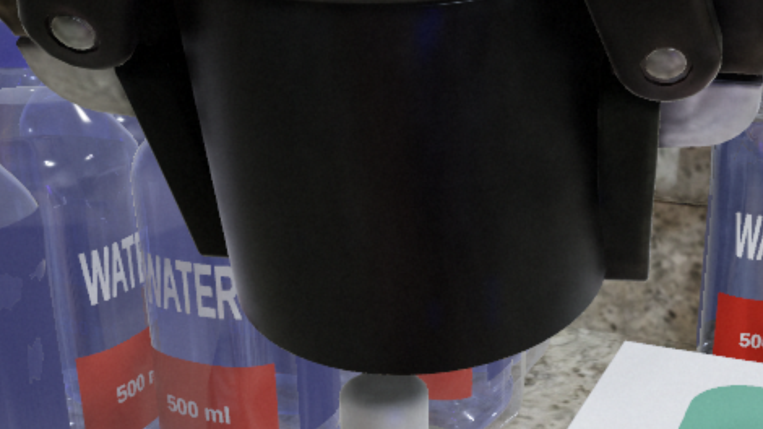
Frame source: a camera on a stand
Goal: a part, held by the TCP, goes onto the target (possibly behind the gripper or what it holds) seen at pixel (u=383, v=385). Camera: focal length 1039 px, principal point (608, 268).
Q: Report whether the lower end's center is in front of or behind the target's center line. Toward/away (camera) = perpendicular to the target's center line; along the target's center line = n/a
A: behind

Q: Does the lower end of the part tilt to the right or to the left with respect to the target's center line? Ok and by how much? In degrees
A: right, 4.1°

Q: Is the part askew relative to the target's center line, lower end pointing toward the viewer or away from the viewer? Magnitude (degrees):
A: away, 12.8°

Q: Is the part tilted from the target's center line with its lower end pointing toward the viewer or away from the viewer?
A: away
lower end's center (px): (426, 259)
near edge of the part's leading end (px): (435, 374)
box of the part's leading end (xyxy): [236, 172, 606, 376]
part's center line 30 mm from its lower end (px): (407, 60)
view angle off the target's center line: 63.1°
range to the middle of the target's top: 14.6 cm
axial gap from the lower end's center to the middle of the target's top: 14.4 mm
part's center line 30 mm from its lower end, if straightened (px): (423, 45)
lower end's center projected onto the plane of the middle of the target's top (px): (427, 352)
